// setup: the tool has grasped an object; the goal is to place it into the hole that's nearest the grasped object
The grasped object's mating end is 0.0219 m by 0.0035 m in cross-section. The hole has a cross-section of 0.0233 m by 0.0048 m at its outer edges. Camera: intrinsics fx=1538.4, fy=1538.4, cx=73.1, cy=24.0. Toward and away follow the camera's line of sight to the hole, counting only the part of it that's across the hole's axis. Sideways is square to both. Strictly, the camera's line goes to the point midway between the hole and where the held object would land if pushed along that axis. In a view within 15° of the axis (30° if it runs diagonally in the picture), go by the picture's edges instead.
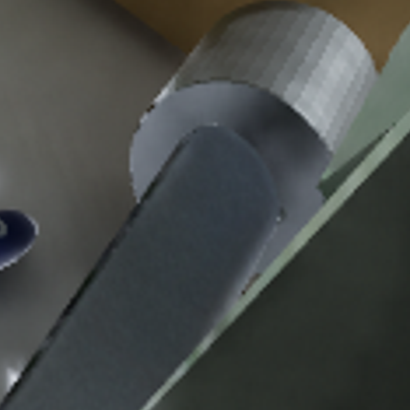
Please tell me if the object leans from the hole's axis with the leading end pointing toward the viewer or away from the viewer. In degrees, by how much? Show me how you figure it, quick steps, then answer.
Leading end at (247, 152)
50 mm back along its center line: (142, 324)
If it were straight, that would be at (163, 297)
The difference has a component of 35.3 px away from the viewer
At about 5.52 px/mm, that's 35.3 / 5.52 = 6.4 mm
Its back end leans asin(6.4 / 50) = 7° that way, so its leading end points toward the viewer
Answer: 7 degrees toward
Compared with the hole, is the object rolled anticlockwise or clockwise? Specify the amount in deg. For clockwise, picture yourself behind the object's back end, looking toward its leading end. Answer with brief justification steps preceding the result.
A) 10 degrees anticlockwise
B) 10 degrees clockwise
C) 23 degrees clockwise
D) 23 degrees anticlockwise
Across its leading end, its midline runs from (227, 128) to (268, 175)
Matched to the hole, that would run from (223, 131) to (271, 172)
So it's rolled about 10° clockwise
Answer: B
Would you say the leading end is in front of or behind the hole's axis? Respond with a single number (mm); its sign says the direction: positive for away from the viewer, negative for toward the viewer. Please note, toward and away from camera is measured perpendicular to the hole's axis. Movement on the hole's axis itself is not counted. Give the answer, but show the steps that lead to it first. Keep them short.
Leading end at (247, 152), hole at (231, 179)
Gap along the axis ≈ 3.6 mm
Pushed straight in, it lands at (252, 143)
Its miss has a component of 42.0 px toward the viewer
Scale that way ≈ 4.88 px/mm
Offset = 42.0 / 4.88 = 8.6 mm
Answer: -8.6
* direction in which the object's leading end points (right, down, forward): [0.40, -0.45, 0.80]
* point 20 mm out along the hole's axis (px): (201, 232)
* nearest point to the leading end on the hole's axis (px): (226, 188)
